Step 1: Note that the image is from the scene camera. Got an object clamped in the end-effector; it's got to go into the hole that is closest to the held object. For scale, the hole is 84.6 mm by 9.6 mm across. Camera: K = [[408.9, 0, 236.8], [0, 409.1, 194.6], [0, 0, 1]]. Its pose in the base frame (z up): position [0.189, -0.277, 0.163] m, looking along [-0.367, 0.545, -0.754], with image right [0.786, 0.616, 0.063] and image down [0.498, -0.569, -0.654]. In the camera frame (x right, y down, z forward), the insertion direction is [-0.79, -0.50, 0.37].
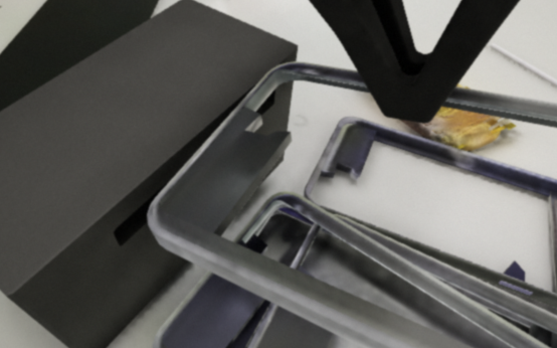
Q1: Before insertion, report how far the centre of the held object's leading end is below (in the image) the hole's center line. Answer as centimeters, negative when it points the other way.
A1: -0.85
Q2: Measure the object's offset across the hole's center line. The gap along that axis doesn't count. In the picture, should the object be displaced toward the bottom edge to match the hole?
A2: Yes
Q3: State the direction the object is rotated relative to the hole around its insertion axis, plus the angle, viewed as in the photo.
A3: counterclockwise, 2°
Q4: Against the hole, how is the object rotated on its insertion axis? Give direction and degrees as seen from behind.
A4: Anticlockwise 2°
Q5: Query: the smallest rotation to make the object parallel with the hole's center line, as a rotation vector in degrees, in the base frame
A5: [0, 13, -4]
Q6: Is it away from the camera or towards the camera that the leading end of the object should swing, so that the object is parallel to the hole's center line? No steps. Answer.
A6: towards
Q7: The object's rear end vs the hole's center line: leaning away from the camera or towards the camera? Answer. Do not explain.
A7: towards
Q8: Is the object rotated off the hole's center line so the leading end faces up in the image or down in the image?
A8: down
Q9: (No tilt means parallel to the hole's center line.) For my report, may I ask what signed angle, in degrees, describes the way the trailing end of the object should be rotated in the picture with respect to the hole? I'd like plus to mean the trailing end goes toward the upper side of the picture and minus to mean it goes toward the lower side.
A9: -11°
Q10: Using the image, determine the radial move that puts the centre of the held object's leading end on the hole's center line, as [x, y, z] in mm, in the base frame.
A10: [0.0, -0.4, -12.7]
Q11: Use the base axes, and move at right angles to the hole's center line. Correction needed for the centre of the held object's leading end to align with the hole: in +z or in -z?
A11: -z
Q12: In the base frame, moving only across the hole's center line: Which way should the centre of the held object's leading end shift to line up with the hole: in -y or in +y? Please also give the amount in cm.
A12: -y, 0.04 cm
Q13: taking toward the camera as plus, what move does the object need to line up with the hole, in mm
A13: -9.4 mm
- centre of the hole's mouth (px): (206, 157)
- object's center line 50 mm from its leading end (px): (368, 179)
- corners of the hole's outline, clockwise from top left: (112, 231), (275, 85), (274, 103), (120, 247)
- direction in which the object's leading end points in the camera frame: [-0.82, -0.30, 0.49]
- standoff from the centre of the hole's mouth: 0.52 cm
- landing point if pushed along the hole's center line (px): (207, 129)
